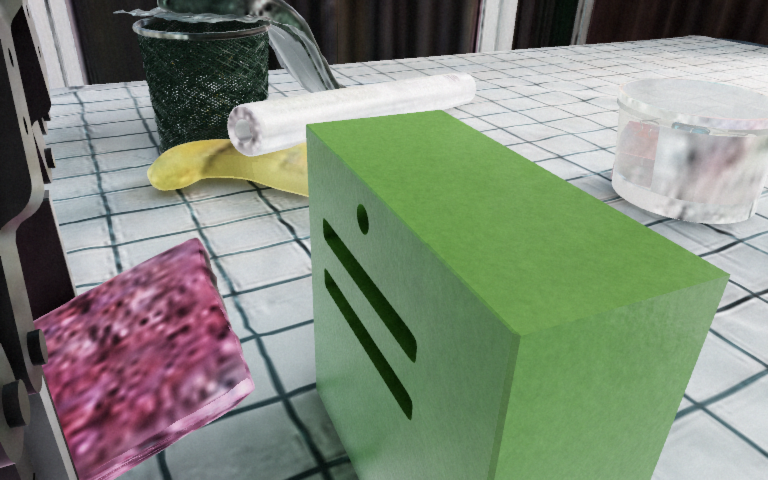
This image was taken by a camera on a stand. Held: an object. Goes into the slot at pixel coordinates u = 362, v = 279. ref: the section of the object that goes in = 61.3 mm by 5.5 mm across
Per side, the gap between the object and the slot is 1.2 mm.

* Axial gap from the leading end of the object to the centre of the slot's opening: 35.7 mm

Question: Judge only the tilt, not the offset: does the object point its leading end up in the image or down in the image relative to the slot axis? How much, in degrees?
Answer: Up, 17°

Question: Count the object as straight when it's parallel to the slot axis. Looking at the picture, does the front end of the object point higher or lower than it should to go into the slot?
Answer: higher
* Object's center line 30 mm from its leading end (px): (102, 365)
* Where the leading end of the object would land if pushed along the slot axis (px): (367, 267)
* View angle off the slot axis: 71°
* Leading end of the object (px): (225, 297)

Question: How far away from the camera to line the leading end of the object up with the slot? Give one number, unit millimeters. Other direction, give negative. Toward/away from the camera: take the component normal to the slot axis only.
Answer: 6.1

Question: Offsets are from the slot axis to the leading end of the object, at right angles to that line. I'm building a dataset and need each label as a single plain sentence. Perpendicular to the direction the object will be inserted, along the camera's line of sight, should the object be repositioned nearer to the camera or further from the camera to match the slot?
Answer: It should be repositioned further from the camera.

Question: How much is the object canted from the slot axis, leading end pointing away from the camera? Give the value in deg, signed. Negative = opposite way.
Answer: -12

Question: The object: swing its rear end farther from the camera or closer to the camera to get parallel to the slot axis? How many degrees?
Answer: Closer, 12°
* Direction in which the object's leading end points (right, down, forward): [0.86, -0.48, 0.18]
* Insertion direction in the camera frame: [0.91, -0.18, 0.37]
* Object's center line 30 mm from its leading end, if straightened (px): (81, 328)
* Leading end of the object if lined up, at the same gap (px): (225, 310)
